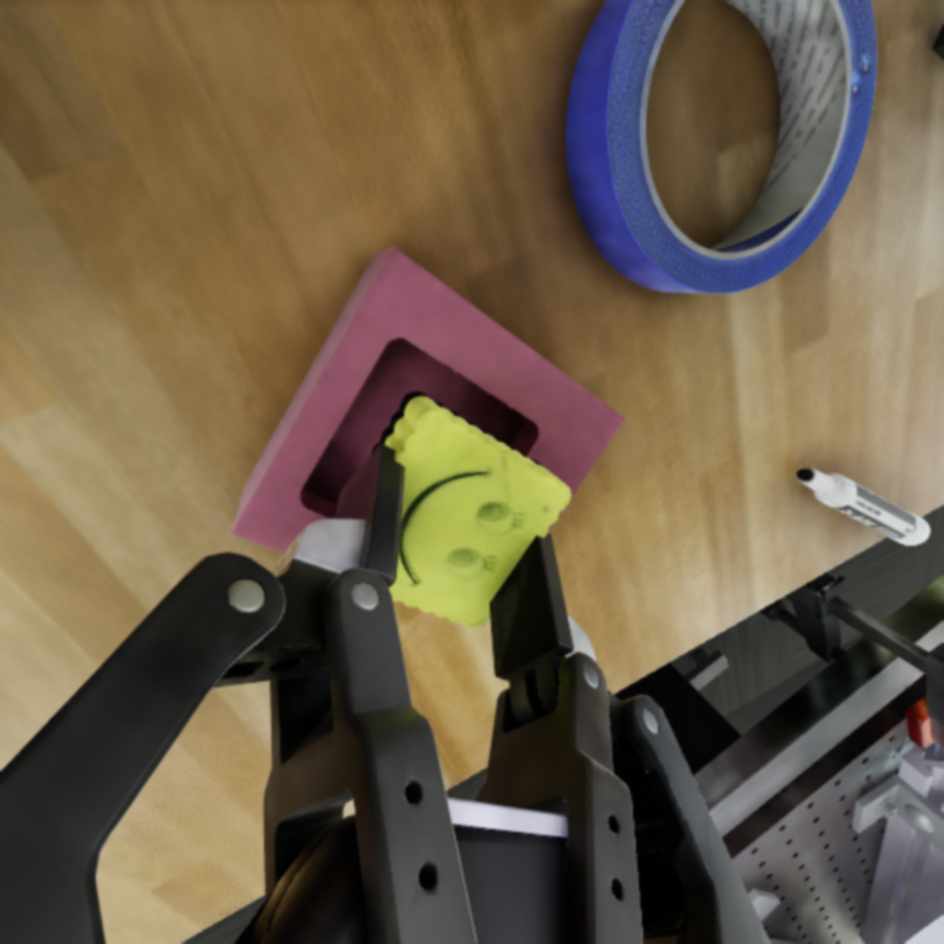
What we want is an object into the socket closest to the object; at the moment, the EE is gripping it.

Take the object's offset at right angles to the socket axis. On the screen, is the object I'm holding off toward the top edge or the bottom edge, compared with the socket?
bottom

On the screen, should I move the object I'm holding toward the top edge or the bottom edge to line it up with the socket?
top

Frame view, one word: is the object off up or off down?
down

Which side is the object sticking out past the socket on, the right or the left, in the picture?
right
